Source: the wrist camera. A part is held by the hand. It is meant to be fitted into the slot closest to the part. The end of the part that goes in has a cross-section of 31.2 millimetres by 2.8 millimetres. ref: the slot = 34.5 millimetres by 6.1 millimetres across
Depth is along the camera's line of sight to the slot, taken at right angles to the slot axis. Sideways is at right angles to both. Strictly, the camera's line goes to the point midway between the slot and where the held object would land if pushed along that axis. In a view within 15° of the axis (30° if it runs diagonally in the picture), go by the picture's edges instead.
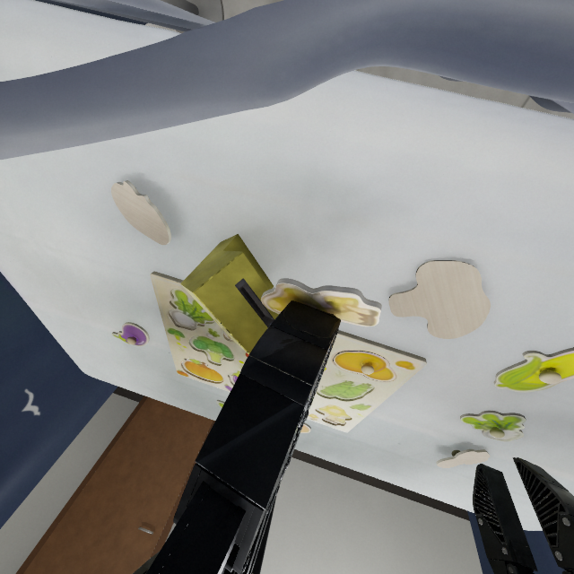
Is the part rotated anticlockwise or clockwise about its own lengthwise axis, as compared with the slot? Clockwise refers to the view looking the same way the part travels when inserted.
anticlockwise
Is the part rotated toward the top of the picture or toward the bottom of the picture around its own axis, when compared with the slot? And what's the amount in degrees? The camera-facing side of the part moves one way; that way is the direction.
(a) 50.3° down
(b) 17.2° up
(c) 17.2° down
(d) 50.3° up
c
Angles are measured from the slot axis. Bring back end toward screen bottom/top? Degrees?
Toward screen bottom, 16.3°
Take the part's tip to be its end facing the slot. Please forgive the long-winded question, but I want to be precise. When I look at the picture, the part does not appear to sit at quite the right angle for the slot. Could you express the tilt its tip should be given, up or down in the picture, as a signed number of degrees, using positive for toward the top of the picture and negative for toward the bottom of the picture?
+16.3°
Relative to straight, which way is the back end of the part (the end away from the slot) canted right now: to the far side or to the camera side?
Far side
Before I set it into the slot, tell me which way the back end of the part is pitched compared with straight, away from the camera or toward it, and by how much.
Away from the camera by 9.9°
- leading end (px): (267, 306)
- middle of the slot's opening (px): (257, 305)
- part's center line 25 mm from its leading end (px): (300, 306)
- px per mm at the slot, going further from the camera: 1.3
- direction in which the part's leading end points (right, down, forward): [-0.76, 0.05, 0.65]
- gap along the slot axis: 13.5 mm
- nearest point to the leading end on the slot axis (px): (267, 309)
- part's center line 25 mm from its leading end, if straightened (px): (291, 316)
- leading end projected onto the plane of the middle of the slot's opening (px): (257, 301)
